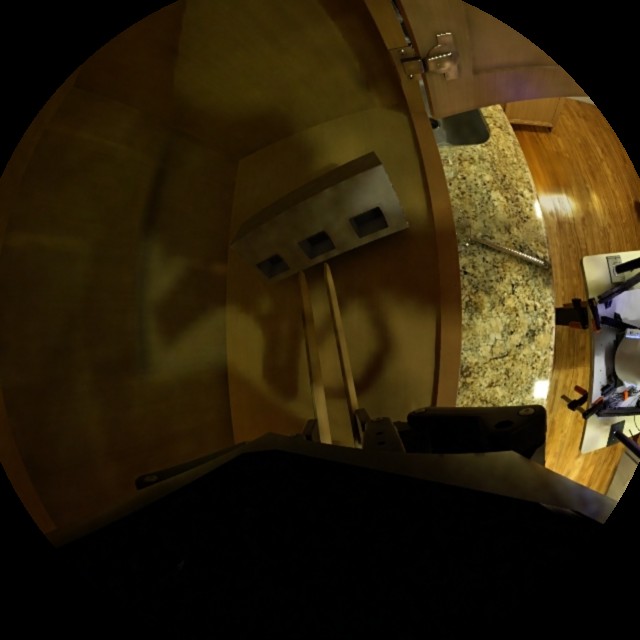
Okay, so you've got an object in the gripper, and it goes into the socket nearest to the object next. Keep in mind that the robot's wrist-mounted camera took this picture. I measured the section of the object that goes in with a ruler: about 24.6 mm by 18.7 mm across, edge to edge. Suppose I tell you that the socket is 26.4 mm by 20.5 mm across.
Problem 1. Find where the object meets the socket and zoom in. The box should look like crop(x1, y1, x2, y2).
crop(220, 180, 420, 380)
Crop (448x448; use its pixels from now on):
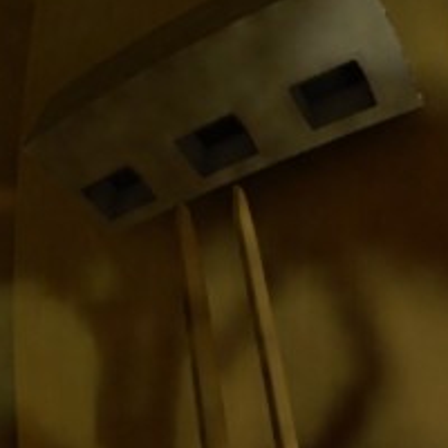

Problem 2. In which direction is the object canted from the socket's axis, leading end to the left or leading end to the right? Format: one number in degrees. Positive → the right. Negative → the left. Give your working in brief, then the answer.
Leading end at x=210, y=199
50 mm back along its center line: x=230, y=320
If it were straight, that would be at x=199, y=306
The difference has a component of 32.8 px to the right
At about 3.22 px/mm, that's 32.8 / 3.22 = 10.2 mm
Its back end leans asin(10.2 / 50) = 12° that way, so its leading end points to the left
Final answer: -12

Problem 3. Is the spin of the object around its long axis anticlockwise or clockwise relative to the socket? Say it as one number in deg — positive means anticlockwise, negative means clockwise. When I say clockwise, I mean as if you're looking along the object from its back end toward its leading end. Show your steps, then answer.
Across its leading end, its midline runs from x=180, y=210 to x=241, y=188
Matched to the socket, that would run from x=182, y=212 to x=239, y=185
So it's rolled about 9° clockwise
Final answer: -9

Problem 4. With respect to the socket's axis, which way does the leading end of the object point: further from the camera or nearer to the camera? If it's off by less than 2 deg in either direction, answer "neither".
nearer

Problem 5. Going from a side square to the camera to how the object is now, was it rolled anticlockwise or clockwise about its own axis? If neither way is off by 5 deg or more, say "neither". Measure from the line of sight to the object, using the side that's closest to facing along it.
anticlockwise

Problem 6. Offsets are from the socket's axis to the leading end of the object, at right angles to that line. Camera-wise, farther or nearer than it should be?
Farther

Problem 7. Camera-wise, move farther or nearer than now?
Nearer

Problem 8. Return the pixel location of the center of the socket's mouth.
x=216, y=146

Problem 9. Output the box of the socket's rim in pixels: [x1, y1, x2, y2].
[171, 111, 261, 179]

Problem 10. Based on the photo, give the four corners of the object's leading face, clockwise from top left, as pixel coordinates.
x=176, y=204, x=238, y=182, x=244, y=193, x=184, y=215

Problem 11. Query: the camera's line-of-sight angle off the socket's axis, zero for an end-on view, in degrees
35 deg

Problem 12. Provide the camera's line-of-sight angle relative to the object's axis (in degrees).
51 deg

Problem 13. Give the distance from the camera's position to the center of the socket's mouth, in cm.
20.3 cm

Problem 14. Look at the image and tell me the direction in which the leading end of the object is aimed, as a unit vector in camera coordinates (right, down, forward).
[-0.14, -0.88, 0.45]

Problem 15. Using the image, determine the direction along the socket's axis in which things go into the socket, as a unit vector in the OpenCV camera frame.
[0.05, -0.79, 0.61]

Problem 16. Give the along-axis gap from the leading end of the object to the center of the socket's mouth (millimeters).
15.0 mm

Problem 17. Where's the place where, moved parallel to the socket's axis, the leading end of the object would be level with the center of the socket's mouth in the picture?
x=213, y=174
